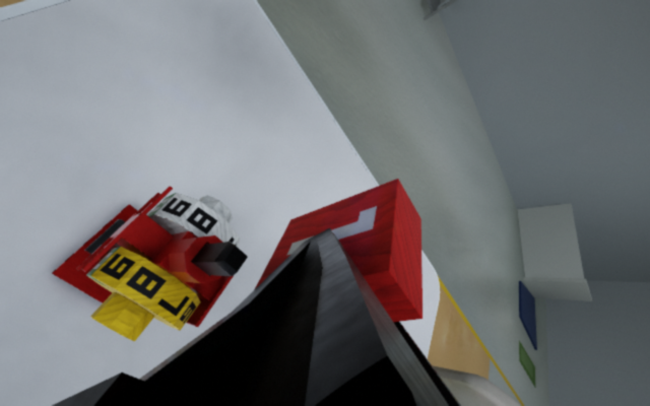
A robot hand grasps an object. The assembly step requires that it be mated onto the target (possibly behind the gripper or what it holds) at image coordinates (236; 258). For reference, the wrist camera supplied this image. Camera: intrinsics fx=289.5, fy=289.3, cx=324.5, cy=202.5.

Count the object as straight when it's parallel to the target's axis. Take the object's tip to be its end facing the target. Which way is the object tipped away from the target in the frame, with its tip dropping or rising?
dropping

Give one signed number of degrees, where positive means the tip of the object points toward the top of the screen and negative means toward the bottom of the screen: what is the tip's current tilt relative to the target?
-12

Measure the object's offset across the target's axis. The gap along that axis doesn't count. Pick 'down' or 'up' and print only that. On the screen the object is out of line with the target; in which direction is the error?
down

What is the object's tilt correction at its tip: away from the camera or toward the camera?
The tip needs 10° away from the camera.

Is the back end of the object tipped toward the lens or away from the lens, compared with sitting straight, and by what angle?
Away from the lens, 10°
